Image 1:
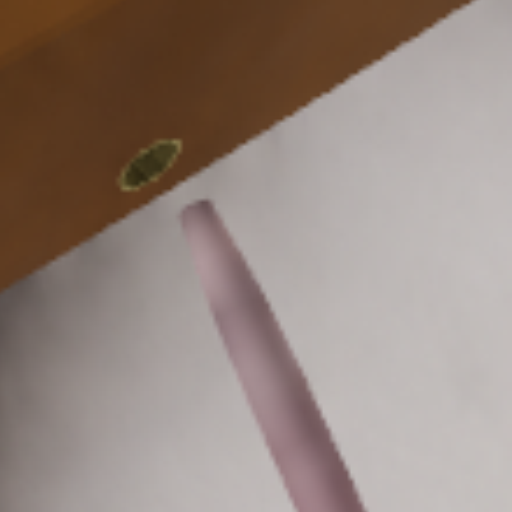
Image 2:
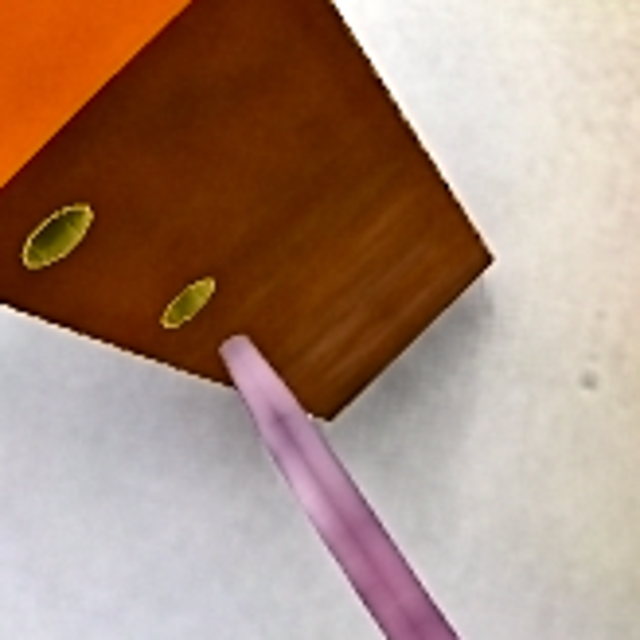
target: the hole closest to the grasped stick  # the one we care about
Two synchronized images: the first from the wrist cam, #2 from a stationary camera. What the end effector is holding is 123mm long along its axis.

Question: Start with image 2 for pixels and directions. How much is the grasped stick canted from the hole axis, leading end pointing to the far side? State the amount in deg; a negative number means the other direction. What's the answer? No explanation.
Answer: +11

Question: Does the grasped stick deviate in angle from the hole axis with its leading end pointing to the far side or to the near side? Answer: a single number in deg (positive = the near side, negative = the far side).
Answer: -11

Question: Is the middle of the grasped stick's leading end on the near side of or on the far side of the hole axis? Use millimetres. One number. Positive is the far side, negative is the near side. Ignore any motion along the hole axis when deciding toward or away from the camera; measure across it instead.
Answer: +0.4

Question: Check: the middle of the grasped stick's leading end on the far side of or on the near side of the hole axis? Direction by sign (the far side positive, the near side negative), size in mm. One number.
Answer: +0.4

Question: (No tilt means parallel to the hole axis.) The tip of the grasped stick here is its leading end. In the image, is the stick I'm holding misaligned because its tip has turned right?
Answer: Yes
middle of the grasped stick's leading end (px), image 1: (194, 208)
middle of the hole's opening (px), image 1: (149, 164)
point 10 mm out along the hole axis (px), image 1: (230, 264)
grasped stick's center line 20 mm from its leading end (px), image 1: (307, 458)
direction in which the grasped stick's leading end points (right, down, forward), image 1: [-0.37, -0.81, 0.46]
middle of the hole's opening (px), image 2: (188, 303)
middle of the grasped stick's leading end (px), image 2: (233, 345)
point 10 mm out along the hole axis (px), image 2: (269, 393)
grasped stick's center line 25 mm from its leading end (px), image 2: (399, 603)
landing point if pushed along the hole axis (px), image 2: (193, 300)
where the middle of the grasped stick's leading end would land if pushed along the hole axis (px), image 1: (154, 159)

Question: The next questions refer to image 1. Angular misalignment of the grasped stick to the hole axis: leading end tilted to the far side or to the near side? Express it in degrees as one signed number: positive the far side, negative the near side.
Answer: -3

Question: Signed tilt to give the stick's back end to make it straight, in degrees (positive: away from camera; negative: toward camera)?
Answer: -3°
